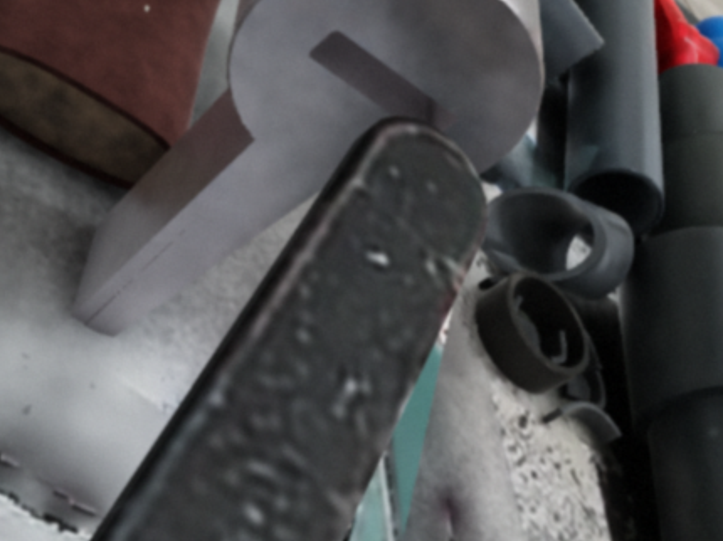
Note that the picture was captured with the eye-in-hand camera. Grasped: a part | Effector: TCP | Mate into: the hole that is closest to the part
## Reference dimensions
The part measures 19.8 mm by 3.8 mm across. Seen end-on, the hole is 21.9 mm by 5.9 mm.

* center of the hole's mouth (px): (384, 87)
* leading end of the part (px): (444, 146)
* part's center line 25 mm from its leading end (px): (375, 269)
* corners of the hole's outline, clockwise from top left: (306, 54), (335, 28), (459, 118), (429, 141)
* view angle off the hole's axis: 40 deg
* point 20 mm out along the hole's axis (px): (377, 196)
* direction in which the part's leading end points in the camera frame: [0.34, -0.59, 0.73]
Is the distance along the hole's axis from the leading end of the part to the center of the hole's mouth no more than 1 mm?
no
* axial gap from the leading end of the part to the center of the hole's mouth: 8 mm
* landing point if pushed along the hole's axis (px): (444, 105)
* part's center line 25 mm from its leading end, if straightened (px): (442, 296)
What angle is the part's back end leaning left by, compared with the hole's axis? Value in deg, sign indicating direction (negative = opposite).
+18
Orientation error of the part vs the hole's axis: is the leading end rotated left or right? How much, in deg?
right, 18 deg
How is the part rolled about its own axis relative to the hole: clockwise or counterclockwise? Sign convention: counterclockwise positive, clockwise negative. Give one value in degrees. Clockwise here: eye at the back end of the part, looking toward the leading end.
+3
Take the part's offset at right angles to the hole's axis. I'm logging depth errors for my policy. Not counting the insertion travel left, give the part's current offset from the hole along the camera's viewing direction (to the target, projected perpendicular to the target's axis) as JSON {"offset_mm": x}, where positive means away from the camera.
{"offset_mm": 3}
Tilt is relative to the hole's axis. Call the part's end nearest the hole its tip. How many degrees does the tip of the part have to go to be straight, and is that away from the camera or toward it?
7°, toward the camera
